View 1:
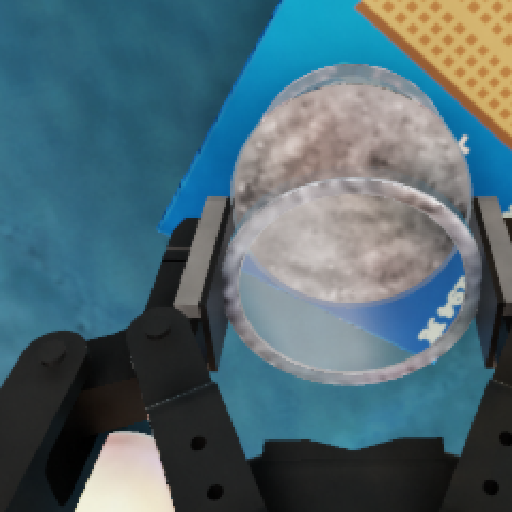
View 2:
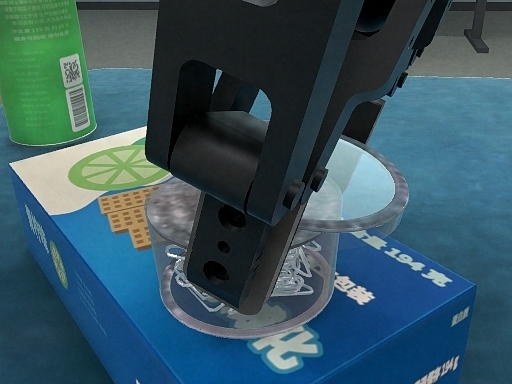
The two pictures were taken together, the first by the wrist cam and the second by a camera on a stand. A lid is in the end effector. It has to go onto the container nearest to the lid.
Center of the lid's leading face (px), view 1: [353, 274]
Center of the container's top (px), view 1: [352, 199]
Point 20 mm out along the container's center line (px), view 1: [351, 234]
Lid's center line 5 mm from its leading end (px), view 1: [353, 288]
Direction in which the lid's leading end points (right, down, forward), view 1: [-0.06, -0.48, 0.88]
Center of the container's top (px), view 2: [244, 200]
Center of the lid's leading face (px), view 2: [295, 184]
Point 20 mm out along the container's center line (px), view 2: [241, 137]
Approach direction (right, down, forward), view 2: [0.03, 0.89, 0.45]
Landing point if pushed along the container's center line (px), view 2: [295, 209]
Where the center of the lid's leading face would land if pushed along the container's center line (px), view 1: [353, 259]
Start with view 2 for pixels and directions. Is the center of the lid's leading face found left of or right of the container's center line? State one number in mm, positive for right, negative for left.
15
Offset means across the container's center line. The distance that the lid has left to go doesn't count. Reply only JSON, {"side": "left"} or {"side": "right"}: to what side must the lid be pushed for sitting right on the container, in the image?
{"side": "left"}
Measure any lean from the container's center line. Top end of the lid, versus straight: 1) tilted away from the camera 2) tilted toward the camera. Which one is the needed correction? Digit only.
1
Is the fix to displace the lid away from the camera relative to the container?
Yes
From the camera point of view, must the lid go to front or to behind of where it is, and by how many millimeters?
To behind, 6 mm
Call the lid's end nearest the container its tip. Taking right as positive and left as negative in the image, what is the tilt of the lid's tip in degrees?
-10°
